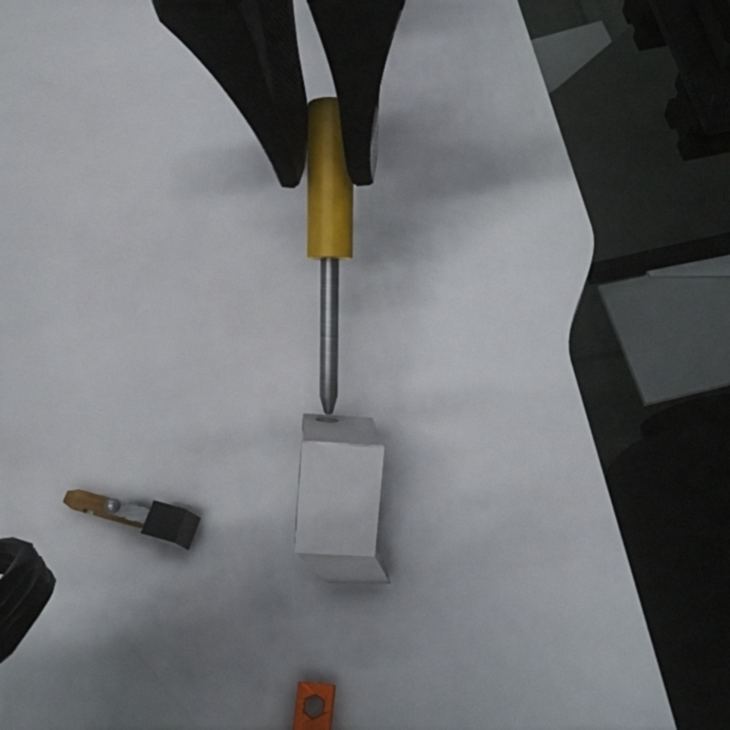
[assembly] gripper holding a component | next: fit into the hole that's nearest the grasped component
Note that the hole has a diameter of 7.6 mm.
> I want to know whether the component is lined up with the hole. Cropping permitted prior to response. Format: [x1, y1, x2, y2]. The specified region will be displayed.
[260, 350, 370, 460]
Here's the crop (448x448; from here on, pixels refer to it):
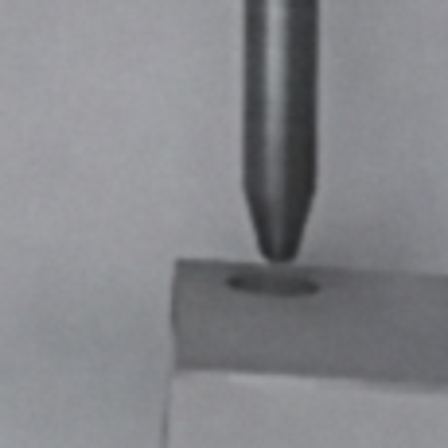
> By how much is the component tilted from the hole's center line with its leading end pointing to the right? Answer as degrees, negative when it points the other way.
3.8
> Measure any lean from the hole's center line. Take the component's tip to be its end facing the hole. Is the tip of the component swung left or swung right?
It's swung right.
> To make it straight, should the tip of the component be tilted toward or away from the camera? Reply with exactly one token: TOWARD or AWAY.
AWAY
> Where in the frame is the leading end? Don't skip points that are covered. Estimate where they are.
(279, 260)
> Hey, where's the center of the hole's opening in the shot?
(274, 285)
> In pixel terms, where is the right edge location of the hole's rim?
(321, 288)
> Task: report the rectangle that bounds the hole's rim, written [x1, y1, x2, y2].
[226, 274, 321, 296]
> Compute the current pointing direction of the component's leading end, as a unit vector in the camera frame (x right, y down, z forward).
[-0.01, 1.00, 0.04]
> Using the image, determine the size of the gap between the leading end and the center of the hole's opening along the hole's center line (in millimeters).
1.7 mm
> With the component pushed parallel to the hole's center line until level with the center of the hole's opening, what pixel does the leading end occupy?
(277, 281)
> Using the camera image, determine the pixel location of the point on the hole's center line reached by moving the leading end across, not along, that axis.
(275, 264)
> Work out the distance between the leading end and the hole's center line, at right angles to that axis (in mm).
1.6 mm
